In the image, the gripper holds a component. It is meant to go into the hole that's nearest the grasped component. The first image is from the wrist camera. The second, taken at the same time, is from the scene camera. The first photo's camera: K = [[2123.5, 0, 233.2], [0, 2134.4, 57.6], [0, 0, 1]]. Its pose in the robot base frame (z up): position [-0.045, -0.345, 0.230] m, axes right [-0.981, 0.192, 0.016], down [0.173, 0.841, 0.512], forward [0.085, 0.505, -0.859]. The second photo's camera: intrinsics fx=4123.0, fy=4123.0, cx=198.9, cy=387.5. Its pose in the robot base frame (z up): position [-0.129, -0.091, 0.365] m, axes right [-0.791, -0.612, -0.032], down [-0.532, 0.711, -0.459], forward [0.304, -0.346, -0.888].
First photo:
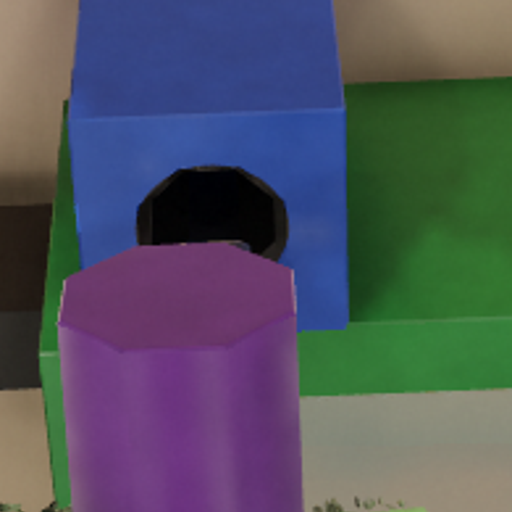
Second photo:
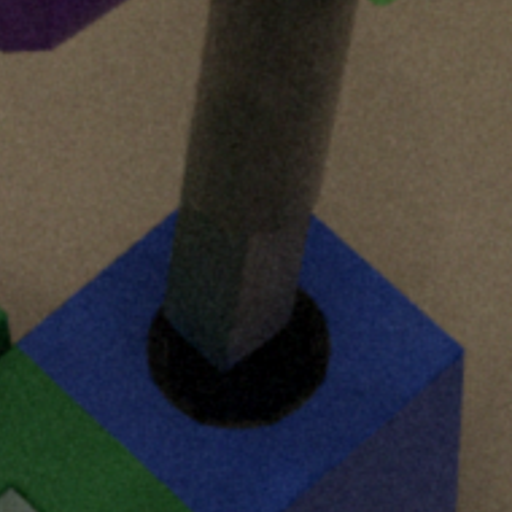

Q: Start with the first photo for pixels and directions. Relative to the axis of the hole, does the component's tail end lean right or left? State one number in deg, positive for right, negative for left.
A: -1

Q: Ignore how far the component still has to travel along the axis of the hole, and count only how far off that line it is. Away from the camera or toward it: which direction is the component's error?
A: Away from the camera.

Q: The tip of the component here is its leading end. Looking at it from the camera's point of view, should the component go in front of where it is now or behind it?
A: front

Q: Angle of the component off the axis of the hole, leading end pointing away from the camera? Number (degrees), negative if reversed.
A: 11

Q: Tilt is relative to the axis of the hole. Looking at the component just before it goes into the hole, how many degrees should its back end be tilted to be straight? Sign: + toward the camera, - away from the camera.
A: -11°

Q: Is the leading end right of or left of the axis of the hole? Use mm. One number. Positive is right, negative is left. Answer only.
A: -0.1
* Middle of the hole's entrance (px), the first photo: [212, 229]
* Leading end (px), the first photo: [212, 267]
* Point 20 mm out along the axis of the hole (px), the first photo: [213, 351]
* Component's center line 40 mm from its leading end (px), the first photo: [208, 475]
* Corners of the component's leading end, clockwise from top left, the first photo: [176, 238], [245, 235], [247, 297], [179, 300]
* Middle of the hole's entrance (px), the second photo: [238, 347]
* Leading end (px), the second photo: [223, 333]
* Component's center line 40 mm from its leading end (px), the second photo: [276, 34]
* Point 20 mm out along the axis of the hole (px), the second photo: [232, 233]
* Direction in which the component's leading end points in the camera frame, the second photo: [-0.10, 0.57, 0.81]
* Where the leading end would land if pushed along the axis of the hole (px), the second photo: [224, 357]
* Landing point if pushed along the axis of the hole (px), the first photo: [211, 242]
